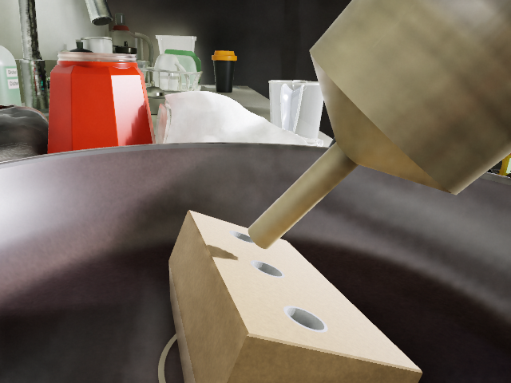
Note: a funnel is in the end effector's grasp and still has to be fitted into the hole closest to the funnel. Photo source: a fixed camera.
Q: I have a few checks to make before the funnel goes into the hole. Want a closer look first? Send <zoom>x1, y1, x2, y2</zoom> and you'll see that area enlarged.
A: <zoom>190, 140, 370, 320</zoom>
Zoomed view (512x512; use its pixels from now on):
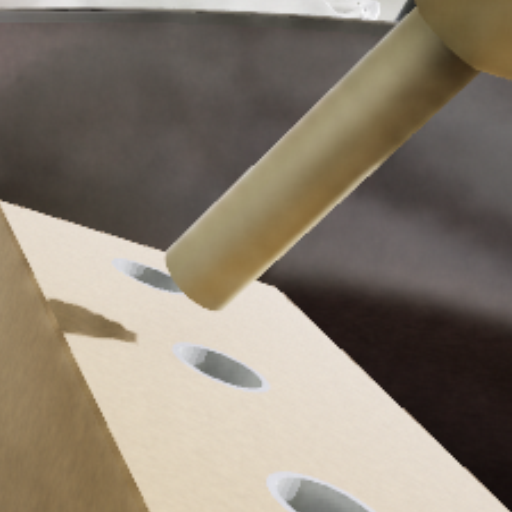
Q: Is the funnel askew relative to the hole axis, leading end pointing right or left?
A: Left
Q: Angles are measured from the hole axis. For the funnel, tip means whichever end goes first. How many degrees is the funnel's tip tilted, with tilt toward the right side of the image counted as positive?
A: -21.7°
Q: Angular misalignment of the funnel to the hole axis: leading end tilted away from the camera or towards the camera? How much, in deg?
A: 16.4 degrees away
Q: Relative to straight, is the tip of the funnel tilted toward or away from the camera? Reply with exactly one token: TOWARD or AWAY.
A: AWAY
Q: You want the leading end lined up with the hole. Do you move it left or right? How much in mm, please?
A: 7 mm right
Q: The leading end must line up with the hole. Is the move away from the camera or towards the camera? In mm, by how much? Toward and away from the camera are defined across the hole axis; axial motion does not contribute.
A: 1 mm towards
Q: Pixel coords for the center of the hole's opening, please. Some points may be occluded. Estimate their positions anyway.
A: (220, 366)
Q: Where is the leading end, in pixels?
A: (196, 278)
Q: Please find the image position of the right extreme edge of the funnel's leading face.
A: (226, 305)
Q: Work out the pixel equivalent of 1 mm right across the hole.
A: 8.2
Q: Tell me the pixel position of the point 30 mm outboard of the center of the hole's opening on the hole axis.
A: (314, 141)
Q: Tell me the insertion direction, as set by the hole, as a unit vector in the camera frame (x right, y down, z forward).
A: [-0.37, 0.92, 0.11]
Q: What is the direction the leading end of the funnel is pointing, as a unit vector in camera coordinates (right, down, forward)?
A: [-0.64, 0.66, 0.39]
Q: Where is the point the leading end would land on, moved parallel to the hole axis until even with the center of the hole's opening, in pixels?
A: (169, 343)
